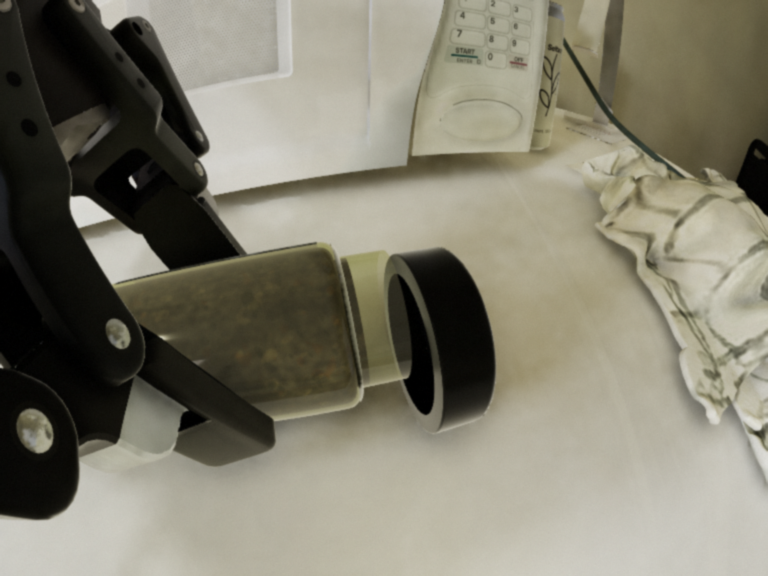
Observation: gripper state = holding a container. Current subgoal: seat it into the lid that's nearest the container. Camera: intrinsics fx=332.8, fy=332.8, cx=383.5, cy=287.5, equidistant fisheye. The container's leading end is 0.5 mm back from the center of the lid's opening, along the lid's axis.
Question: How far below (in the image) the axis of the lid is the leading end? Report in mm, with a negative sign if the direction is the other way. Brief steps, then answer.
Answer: Leading end at (392, 314), lid at (407, 345)
Gap along the axis ≈ 0.5 mm
Pushed straight in, it lands at (394, 314)
Its miss has a component of 33.0 px toward the top of the picture
Scale that way ≈ 3.93 px/mm
Offset = 33.0 / 3.93 = 8.4 mm
So: -8.4

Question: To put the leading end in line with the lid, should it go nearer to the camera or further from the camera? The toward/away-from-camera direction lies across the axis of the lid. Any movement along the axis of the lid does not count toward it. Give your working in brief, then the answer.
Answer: Leading end at (392, 314), lid at (407, 345)
Gap along the axis ≈ 0.5 mm
Pushed straight in, it lands at (394, 314)
Its miss has a component of 6.8 px further from the camera
Scale that way ≈ 0.88 px/mm
Offset = 6.8 / 0.88 = 7.7 mm
So: nearer

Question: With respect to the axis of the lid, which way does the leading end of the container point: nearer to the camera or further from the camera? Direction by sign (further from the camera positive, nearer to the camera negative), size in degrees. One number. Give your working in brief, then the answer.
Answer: Leading end at (392, 314)
50 mm back along its center line: (210, 346)
If it were straight, that would be at (208, 348)
The difference has a component of 1.4 px further from the camera
At about 1.24 px/mm, that's 1.4 / 1.24 = 1.1 mm
Its back end leans asin(1.1 / 50) = 1° that way, so its leading end points nearer to the camera
So: -1
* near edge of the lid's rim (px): (429, 345)
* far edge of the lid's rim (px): (393, 345)
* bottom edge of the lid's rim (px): (422, 414)
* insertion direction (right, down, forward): [0.96, -0.18, 0.20]
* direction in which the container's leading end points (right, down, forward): [0.97, -0.17, 0.17]
